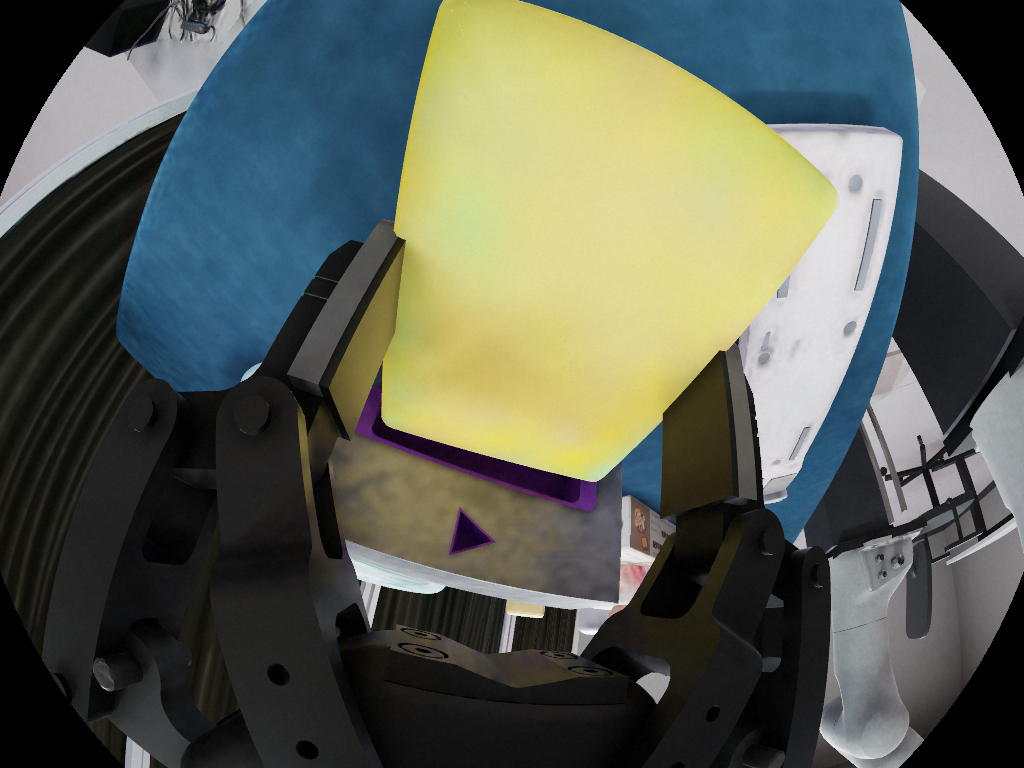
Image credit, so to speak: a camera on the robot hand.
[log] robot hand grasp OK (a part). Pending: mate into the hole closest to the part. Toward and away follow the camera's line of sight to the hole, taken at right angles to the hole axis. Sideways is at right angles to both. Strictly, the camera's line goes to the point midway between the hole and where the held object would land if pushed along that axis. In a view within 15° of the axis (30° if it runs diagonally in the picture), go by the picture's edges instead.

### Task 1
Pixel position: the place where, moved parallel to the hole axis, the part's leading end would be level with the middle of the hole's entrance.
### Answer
x=486, y=452
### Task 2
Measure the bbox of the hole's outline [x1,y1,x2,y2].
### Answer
[367, 393, 581, 505]
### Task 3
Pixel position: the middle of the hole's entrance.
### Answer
x=484, y=453
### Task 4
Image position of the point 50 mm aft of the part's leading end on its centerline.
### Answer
x=555, y=324
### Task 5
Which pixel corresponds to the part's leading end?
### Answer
x=494, y=444
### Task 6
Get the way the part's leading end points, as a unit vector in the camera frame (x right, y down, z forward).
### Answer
[-0.29, 0.62, 0.73]
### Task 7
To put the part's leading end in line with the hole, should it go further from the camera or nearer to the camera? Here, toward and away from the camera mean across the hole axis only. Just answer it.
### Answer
nearer
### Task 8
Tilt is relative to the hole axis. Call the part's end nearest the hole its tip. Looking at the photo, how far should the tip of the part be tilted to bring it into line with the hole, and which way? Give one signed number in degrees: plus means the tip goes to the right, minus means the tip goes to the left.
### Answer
-9.3°
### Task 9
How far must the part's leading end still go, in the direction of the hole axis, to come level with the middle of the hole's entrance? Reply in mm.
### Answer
6.3 mm
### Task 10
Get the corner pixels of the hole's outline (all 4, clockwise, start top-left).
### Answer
x=383, y=393, x=581, y=467, x=579, y=505, x=367, y=432
